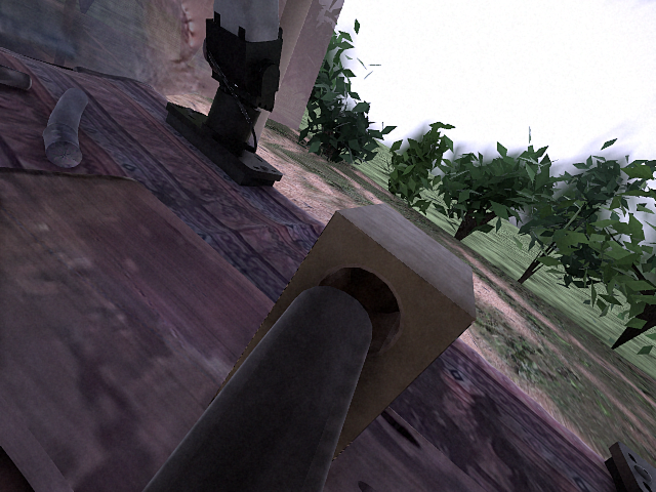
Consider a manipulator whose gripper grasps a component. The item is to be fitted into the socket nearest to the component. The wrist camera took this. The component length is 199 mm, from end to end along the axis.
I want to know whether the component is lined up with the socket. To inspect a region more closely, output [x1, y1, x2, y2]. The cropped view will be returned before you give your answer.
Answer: [180, 172, 500, 492]
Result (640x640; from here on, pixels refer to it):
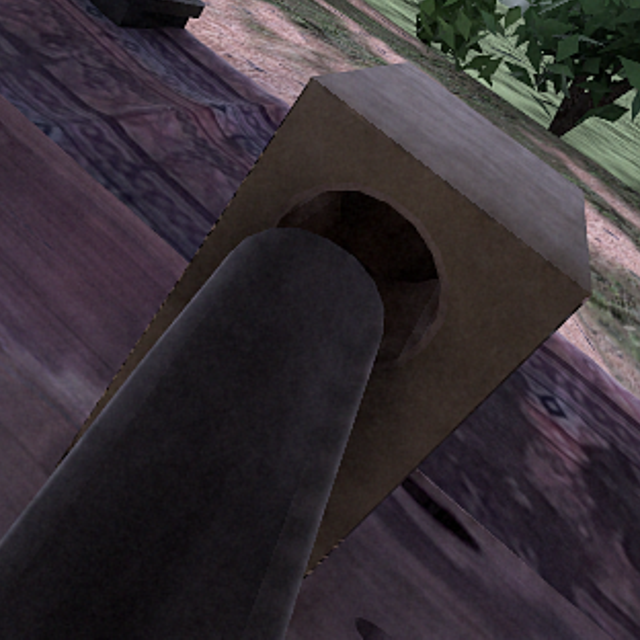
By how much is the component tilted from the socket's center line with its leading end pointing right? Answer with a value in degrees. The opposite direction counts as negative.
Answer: -4
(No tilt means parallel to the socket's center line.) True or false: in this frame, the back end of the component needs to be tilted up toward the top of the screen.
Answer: True
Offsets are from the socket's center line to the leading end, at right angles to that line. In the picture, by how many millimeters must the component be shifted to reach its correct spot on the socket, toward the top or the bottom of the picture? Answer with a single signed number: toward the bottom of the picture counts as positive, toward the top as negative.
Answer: -2.5 mm
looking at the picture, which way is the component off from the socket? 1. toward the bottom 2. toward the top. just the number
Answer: 1
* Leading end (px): (299, 303)
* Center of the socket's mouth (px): (348, 278)
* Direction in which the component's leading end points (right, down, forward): [0.31, -0.37, 0.88]
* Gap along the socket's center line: 5.2 mm
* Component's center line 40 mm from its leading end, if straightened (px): (96, 502)
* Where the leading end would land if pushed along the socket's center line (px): (313, 289)
